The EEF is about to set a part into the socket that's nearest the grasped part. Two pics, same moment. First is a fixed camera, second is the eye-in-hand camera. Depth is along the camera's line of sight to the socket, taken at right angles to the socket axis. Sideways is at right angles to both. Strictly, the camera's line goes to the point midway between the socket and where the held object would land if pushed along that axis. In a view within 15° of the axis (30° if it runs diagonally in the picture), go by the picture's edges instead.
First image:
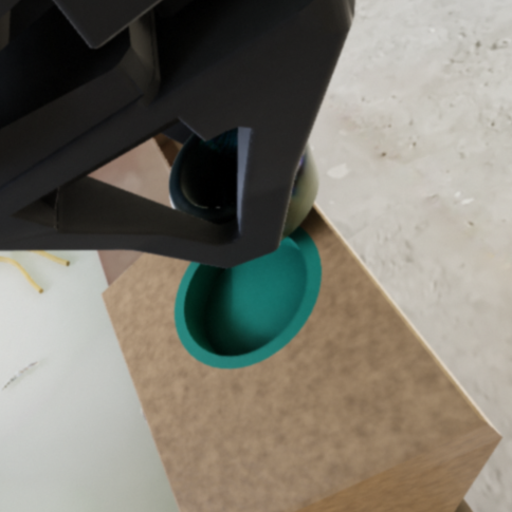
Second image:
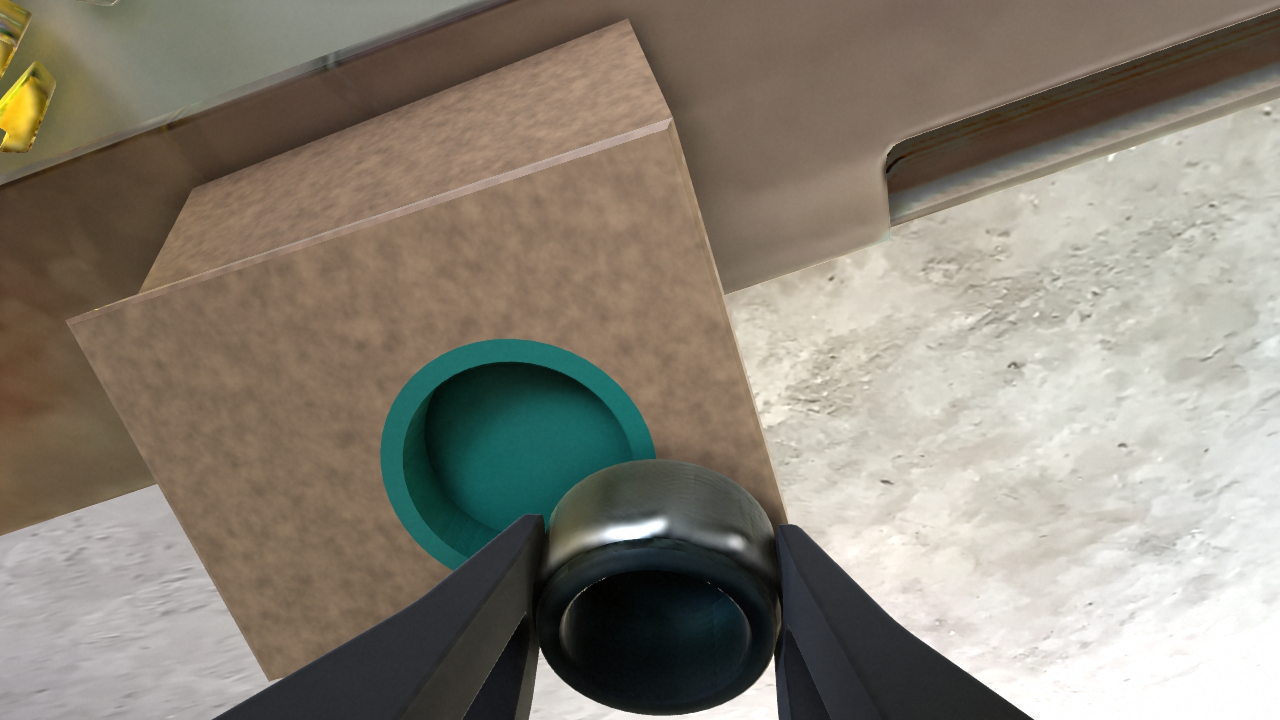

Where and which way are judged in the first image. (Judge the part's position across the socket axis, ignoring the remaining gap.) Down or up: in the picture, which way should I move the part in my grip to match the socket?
down
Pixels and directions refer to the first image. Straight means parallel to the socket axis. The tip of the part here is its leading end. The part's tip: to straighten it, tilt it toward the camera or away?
Toward, by 6°.
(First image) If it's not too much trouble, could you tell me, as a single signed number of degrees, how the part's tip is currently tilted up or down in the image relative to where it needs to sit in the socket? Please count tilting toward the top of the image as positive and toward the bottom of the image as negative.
-9°
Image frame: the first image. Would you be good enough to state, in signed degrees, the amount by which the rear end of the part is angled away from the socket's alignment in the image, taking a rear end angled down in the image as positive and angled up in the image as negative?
-9°
